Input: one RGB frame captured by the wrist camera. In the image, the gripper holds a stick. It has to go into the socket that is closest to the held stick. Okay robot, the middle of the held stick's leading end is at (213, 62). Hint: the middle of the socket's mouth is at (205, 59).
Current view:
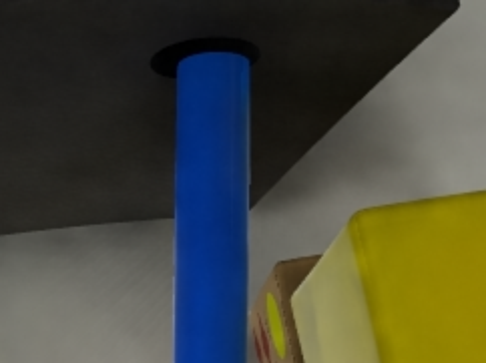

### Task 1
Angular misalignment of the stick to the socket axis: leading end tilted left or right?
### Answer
Right

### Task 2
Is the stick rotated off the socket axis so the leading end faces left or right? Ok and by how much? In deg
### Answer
Right, 6.3°
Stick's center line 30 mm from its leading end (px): (214, 313)

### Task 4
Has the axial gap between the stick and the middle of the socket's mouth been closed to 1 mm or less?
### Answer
Yes
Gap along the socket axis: 1 mm
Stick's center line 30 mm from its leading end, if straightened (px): (244, 311)
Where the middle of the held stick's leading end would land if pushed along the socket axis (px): (213, 58)
